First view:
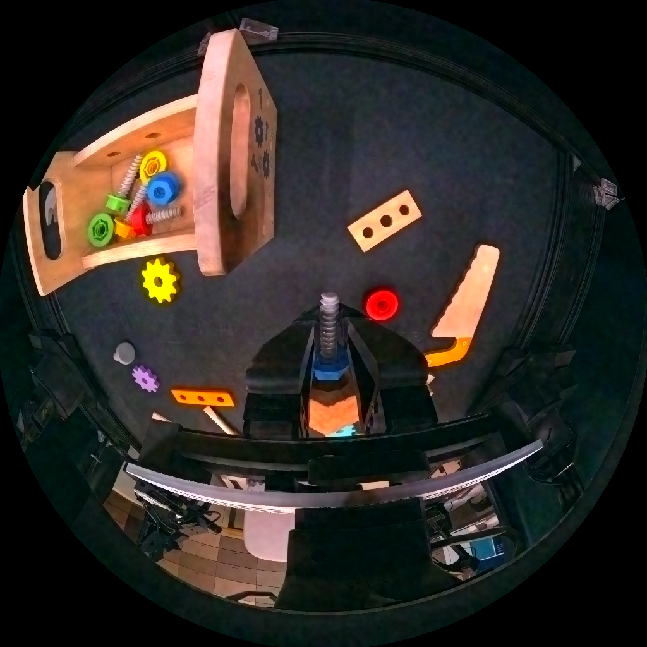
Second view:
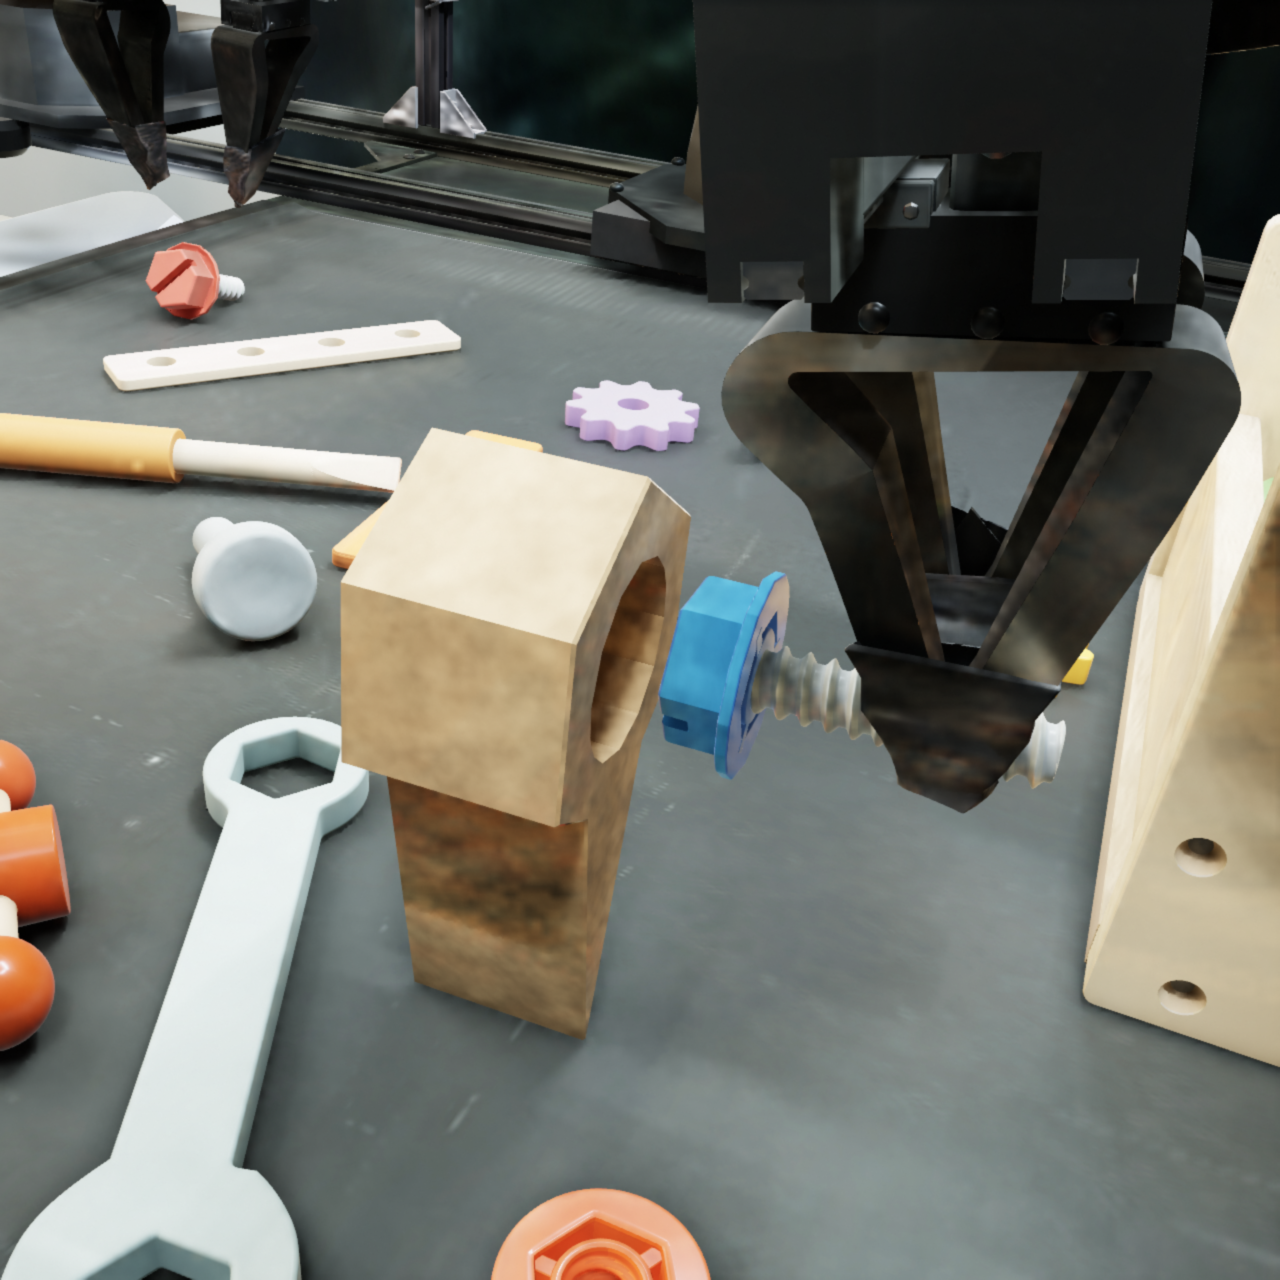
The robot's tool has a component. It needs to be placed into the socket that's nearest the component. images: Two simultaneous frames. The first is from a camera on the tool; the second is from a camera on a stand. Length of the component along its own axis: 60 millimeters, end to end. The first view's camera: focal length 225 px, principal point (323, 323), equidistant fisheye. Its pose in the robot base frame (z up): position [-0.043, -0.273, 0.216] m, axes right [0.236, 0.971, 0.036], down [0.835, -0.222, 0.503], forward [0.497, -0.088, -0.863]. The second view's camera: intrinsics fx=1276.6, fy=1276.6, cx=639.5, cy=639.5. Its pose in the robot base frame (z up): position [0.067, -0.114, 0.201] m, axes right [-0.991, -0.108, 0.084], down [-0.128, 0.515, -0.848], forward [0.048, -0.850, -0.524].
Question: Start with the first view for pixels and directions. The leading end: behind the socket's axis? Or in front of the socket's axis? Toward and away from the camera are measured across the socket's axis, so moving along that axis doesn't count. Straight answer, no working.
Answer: In front
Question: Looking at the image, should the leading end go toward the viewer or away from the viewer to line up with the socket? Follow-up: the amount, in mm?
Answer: Away, 3 mm
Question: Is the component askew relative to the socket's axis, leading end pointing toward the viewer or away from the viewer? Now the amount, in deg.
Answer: 0°
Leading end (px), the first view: (328, 369)
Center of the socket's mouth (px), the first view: (328, 375)
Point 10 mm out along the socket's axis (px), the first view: (328, 365)
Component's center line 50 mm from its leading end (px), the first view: (329, 309)
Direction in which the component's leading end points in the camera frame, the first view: [-0.01, 0.86, 0.51]
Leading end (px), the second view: (683, 657)
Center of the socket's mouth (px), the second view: (630, 659)
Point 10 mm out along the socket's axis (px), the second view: (687, 674)
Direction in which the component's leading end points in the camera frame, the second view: [-0.94, -0.24, 0.26]
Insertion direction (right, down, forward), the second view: [-0.94, -0.25, 0.25]
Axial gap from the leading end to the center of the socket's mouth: 9 mm
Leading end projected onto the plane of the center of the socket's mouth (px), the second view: (632, 643)
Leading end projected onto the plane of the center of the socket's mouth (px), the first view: (328, 377)
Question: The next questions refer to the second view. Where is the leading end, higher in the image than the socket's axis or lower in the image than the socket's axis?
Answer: Higher
